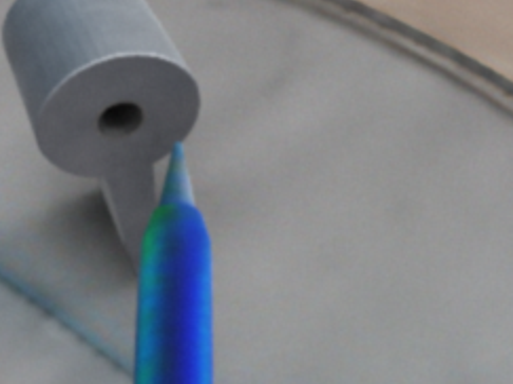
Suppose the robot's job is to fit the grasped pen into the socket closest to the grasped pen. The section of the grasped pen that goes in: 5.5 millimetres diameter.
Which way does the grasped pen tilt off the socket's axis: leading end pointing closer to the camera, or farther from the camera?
Farther
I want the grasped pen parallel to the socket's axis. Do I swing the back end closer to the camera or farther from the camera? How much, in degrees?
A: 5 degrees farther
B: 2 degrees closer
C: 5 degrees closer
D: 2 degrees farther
A
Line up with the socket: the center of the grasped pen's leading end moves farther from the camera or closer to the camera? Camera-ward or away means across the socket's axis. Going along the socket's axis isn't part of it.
Closer
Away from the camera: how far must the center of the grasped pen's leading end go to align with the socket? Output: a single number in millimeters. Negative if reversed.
-3.9
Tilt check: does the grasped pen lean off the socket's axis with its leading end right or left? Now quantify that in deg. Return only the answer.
Right, 18 degrees
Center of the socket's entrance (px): (120, 120)
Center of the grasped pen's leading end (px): (177, 144)
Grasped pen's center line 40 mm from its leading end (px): (174, 329)
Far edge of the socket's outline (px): (128, 134)
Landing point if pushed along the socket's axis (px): (163, 117)
